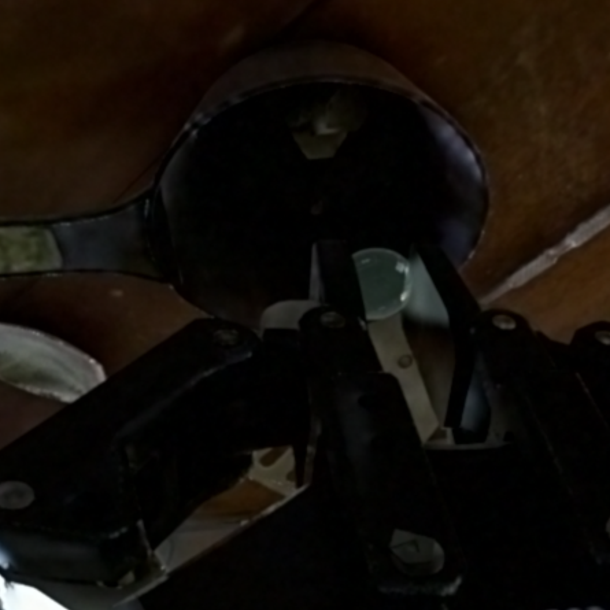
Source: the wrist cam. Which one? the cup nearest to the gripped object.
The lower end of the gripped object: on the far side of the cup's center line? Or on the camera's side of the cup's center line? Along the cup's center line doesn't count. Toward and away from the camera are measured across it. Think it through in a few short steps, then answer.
Leading end at [372, 274], cup at [321, 226]
Gap along the axis ≈ 21.6 mm
Pushed straight in, it lands at [361, 216]
Its miss has a component of 3.7 px towards the camera
Scale that way ≈ 3.04 px/mm
Offset = 3.7 / 3.04 = 1.2 mm
Answer: Camera's side
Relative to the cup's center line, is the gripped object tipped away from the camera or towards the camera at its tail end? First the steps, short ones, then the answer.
Leading end at [372, 274]
10 mm back along its center line: [377, 303]
If it were straight, that would be at [377, 305]
The difference has a component of 1.9 px towards the camera
At about 3.13 px/mm, that's 1.9 / 3.13 = 0.6 mm
Its tail end leans asin(0.6 / 10) = 3° that way, so its leading end points away from the camera
Answer: Towards
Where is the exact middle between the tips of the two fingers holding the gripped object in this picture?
[371, 279]
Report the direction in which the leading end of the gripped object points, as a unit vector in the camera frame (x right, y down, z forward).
[0.00, -0.56, 0.83]
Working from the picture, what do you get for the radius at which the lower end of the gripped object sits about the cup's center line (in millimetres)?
10.6 mm
